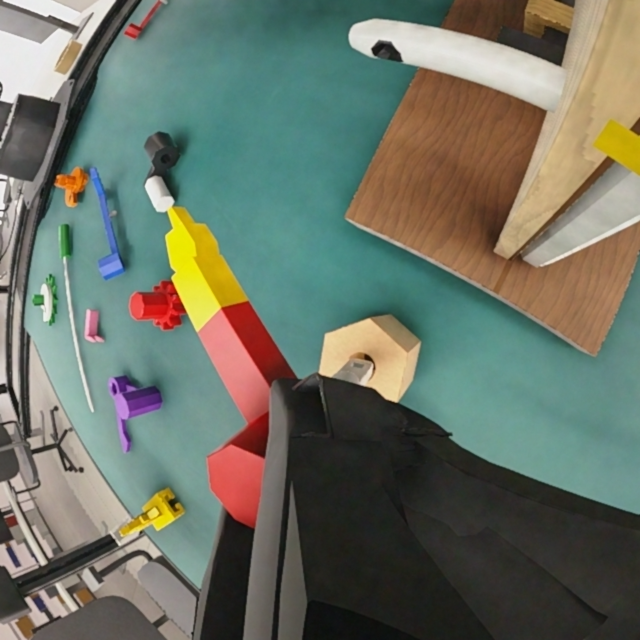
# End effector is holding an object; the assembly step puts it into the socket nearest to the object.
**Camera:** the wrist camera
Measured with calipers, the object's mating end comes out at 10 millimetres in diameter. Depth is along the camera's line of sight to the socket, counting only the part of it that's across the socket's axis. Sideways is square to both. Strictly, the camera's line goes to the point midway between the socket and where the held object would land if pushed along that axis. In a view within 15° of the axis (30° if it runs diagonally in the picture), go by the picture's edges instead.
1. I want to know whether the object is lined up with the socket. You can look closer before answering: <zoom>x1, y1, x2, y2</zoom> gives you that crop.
<zoom>300, 330, 400, 430</zoom>
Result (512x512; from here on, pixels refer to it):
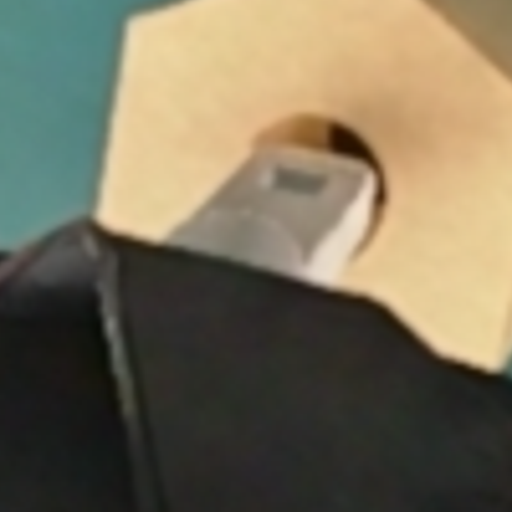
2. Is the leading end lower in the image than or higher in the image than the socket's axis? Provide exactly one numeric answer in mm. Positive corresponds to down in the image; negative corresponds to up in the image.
-0.9
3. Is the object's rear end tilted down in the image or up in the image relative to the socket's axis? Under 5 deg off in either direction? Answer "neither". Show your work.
Leading end at (326, 168)
10 mm back along its center line: (289, 215)
If it were straight, that would be at (281, 194)
The difference has a component of 21.9 px down in the image
At about 15.25 px/mm, that's 21.9 / 15.25 = 1.4 mm
Its rear end leans asin(1.4 / 10) = 8° that way, so its leading end points up in the image
=> Down
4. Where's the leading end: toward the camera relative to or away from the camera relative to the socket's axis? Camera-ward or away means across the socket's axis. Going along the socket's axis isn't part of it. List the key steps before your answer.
Leading end at (326, 168), socket at (310, 192)
Gap along the axis ≈ 1.4 mm
Pushed straight in, it lands at (332, 164)
Its miss has a component of 33.5 px toward the camera
Scale that way ≈ 13.05 px/mm
Offset = 33.5 / 13.05 = 2.6 mm
=> Toward
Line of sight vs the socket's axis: 21 deg
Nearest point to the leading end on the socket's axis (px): (304, 196)
